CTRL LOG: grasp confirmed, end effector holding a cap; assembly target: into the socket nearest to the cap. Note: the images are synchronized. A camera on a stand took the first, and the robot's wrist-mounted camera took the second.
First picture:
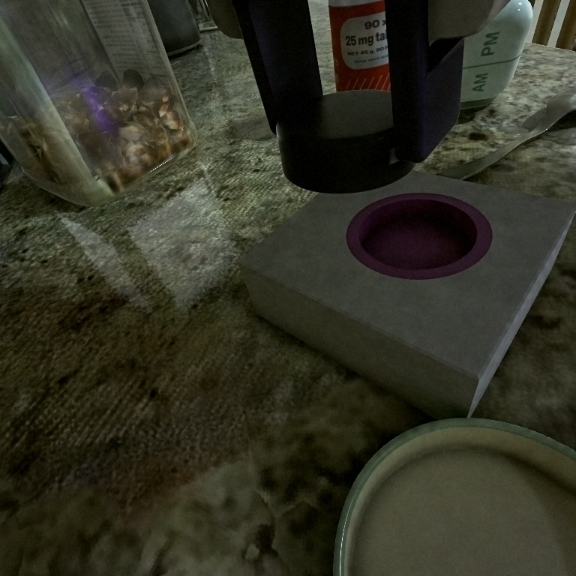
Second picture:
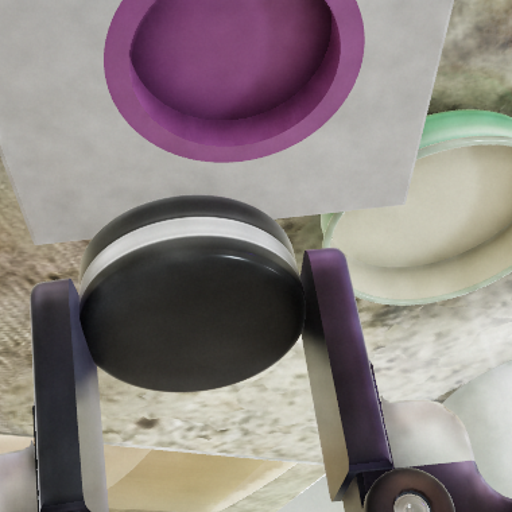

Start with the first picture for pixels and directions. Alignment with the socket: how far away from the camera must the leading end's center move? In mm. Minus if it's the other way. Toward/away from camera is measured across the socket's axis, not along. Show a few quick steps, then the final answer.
The first picture: leading end at (348, 161), socket at (415, 230)
The second picture: leading end at (188, 272), socket at (235, 65)
Let g be the gap along the axis, d the offset away from the first picture's camera, and s the offset to the right in the first picture
s ≈ -21.6 mm
In the first picture it looks 20.6 mm out along the axis: 0.79 g + 0.61 d + 0.06 s = 20.6
In the second picture it looks 34.3 mm out along the axis: 0.6 g - 0.74 d - 0.31 s = 34.3
Solving: g = 34.8 mm, d = -9.1 mm
So: 9.1
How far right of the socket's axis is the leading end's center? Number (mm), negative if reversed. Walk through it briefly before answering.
Leading end at (348, 161), socket at (415, 230)
Gap along the axis ≈ 34.9 mm
Pushed straight in, it lands at (355, 249)
Its miss has a component of 60.3 px left
Scale that way ≈ 2.8 px/mm
Offset = 60.3 / 2.8 = 21.5 mm
So: -21.5
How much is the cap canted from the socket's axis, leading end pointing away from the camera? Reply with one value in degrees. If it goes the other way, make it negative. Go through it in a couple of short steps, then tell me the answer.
Leading end at (348, 161)
10 mm back along its center line: (347, 127)
If it were straight, that would be at (345, 128)
The difference has a component of 0.8 px away from the camera
At about 1.55 px/mm, that's 0.8 / 1.55 = 0.5 mm
Its tail end leans asin(0.5 / 10) = 3° that way, so its leading end points toward the camera
So: -3
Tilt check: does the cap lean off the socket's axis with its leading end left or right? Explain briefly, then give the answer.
Leading end at (348, 161)
10 mm back along its center line: (347, 127)
If it were straight, that would be at (345, 128)
The difference has a component of 1.4 px right
At about 3.56 px/mm, that's 1.4 / 3.56 = 0.4 mm
Its tail end leans asin(0.4 / 10) = 2° that way, so its leading end points left
So: left
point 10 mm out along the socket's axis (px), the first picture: (416, 208)
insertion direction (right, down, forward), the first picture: [0.19, 0.69, 0.70]
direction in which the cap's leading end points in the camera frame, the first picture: [0.14, 0.72, 0.68]
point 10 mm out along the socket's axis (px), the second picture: (242, 98)
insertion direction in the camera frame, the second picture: [-0.12, -0.80, 0.59]
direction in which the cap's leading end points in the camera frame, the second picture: [-0.13, -0.76, 0.64]
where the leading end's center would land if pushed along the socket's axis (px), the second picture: (174, 146)
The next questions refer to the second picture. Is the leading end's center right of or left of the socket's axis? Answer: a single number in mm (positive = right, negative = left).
-14.9
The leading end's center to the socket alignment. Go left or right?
right
